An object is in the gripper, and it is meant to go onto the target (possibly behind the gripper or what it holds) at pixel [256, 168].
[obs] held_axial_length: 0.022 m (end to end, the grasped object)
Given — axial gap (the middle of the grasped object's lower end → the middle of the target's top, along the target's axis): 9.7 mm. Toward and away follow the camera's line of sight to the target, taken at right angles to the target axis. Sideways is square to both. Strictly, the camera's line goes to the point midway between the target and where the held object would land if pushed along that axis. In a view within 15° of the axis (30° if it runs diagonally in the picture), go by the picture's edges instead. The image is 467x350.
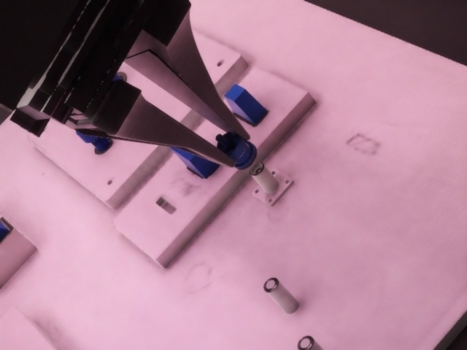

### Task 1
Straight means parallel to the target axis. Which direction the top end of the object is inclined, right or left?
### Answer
It is inclined to the left.
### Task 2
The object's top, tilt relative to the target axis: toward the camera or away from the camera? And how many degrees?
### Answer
toward, 7 degrees
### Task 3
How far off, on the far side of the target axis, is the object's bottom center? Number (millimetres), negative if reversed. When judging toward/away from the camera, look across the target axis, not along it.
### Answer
+0.2
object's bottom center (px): (245, 156)
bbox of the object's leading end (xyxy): [233, 143, 257, 170]
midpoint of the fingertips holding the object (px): (240, 151)
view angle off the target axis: 51 degrees
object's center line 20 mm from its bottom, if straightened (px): (223, 131)
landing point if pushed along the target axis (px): (255, 168)
